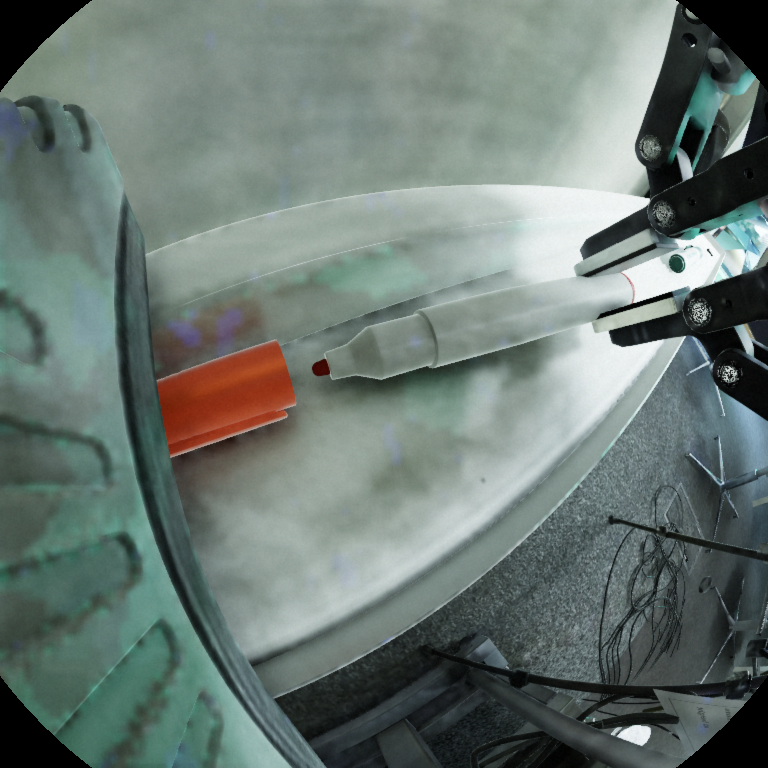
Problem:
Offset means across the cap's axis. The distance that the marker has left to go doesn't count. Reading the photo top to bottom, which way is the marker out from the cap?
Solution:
Toward the bottom

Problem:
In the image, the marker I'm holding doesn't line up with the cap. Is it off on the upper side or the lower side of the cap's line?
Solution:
lower

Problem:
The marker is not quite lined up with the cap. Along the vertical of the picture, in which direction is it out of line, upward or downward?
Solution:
Downward

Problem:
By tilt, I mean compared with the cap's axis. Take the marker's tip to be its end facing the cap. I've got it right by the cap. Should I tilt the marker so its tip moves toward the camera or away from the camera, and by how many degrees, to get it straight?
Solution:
Tip toward the camera, 8°

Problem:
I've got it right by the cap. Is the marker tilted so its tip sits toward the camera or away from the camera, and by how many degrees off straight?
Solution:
Tip away from the camera, 8°
